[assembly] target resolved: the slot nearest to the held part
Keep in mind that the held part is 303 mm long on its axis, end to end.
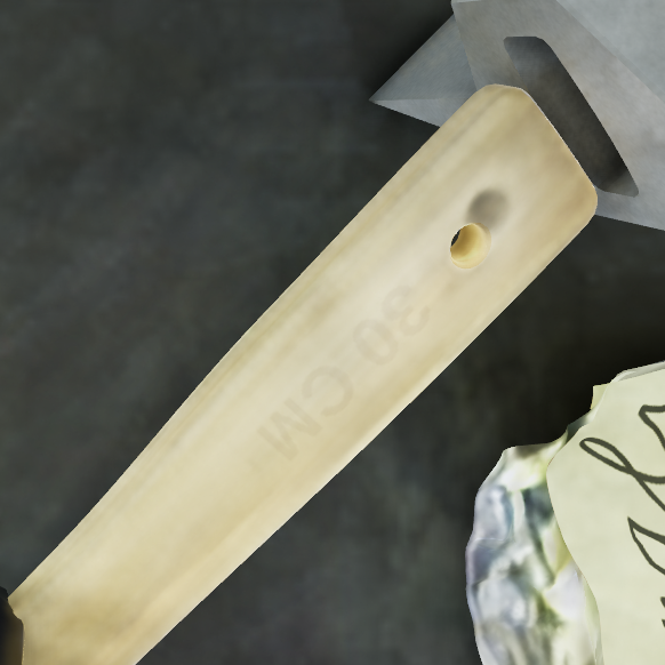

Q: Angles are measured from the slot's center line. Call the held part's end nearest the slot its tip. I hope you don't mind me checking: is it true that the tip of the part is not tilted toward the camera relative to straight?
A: No

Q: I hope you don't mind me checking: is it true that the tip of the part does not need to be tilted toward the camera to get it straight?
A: Yes

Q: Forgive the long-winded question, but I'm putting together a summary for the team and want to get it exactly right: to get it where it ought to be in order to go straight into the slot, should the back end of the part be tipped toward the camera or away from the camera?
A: Toward

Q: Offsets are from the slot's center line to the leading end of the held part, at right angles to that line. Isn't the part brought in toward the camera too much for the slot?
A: No
